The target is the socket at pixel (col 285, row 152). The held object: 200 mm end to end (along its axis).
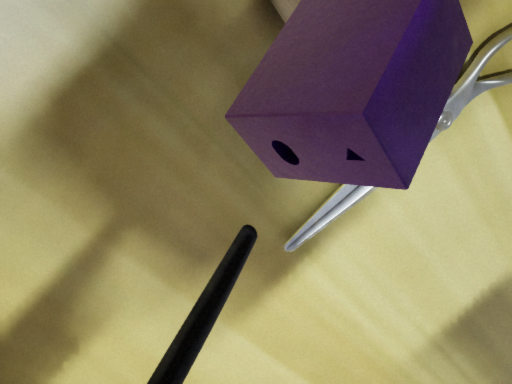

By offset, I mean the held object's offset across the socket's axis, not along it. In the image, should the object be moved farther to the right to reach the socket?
No
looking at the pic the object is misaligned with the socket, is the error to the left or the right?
to the right
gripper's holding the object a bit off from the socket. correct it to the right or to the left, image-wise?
to the left
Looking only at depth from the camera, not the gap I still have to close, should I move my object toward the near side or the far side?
Toward the near side.
